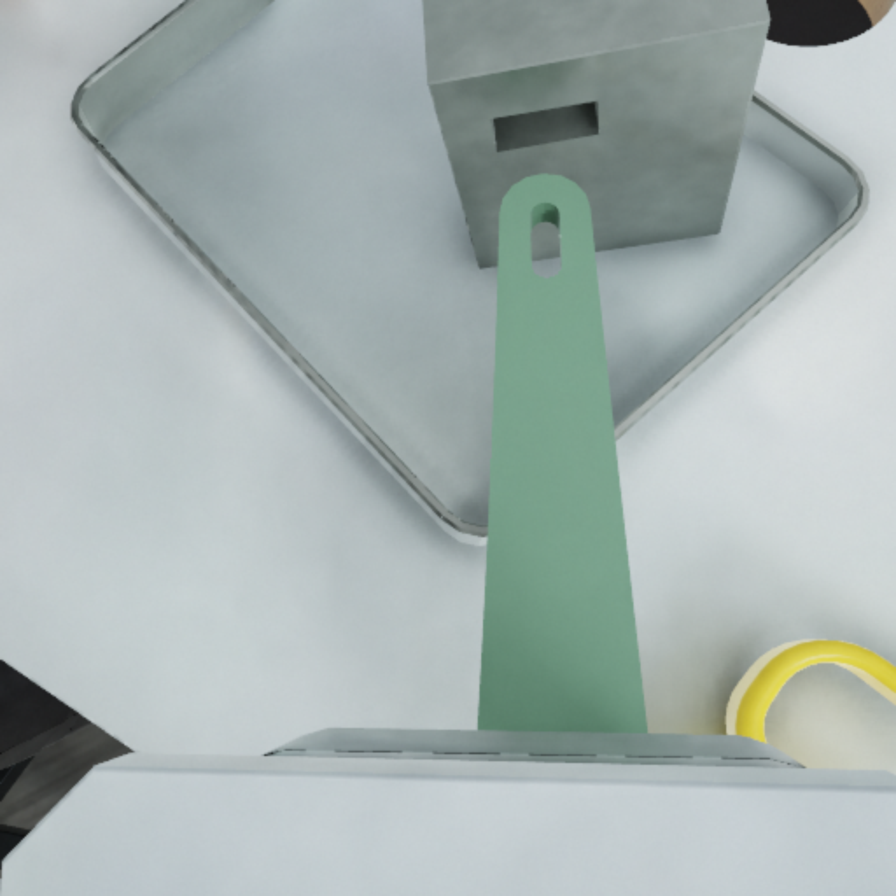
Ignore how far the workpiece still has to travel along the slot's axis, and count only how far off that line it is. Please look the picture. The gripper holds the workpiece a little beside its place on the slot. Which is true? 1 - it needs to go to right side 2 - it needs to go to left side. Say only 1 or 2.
1

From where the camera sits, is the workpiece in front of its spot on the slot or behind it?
behind

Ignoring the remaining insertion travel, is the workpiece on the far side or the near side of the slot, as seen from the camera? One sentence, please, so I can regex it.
It is on the far side.

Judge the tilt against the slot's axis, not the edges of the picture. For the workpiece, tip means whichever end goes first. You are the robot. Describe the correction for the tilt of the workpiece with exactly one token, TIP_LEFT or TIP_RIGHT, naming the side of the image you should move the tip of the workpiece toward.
TIP_LEFT

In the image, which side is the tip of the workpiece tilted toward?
Right

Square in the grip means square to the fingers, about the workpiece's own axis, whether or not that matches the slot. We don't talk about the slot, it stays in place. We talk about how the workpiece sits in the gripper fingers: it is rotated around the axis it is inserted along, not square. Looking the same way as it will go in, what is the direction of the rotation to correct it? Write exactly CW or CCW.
CCW

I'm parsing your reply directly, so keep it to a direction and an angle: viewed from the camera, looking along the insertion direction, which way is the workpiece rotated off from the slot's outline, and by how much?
clockwise 4°

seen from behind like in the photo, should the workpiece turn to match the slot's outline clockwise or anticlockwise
anticlockwise

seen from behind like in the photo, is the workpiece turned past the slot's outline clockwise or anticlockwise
clockwise
